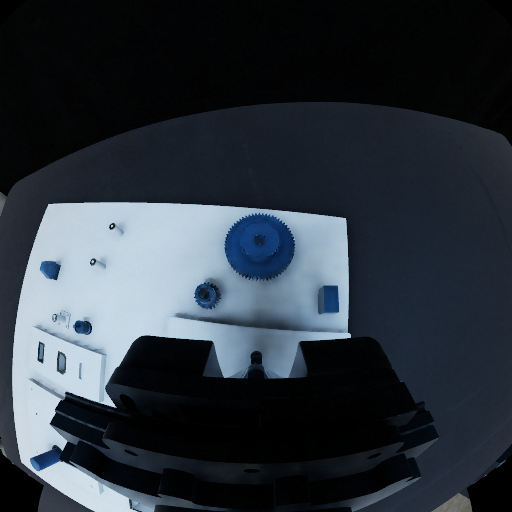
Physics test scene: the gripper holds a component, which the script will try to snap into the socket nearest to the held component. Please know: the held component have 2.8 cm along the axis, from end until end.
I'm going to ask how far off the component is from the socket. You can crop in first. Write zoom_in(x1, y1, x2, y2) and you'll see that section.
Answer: zoom_in(220, 330, 320, 430)
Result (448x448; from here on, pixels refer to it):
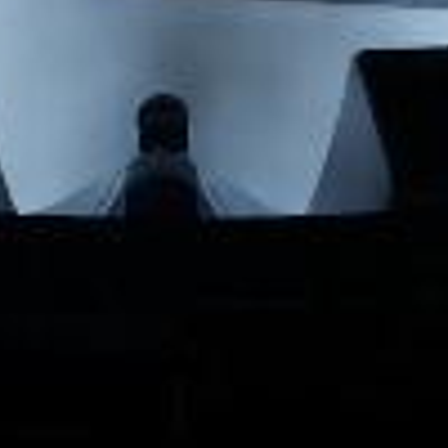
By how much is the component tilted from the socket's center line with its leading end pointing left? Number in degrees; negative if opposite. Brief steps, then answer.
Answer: Leading end at [164, 122]
20 mm back along its center line: [162, 183]
If it were straight, that would be at [164, 134]
The difference has a component of 2.8 px left
At about 6.61 px/mm, that's 2.8 / 6.61 = 0.4 mm
Its rear end leans asin(0.4 / 20) = 1° that way, so its leading end points right
Answer: -1
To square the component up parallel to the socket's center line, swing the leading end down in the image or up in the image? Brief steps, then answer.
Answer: Leading end at [164, 122]
20 mm back along its center line: [162, 183]
If it were straight, that would be at [164, 134]
The difference has a component of 50.0 px down in the image
At about 6.33 px/mm, that's 50.0 / 6.33 = 7.9 mm
Its rear end leans asin(7.9 / 20) = 23° that way, so its leading end points up in the image
Answer: down
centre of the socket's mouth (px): [163, 119]
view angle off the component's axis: 29°
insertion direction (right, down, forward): [0.00, 0.33, 0.95]
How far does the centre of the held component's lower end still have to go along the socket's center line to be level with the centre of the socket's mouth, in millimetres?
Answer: Can't tell exactly when looking along the axis: about 0 to 12 mm. A look from the side would settle it.
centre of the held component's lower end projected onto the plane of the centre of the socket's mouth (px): [164, 120]
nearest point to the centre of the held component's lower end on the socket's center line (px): [163, 121]
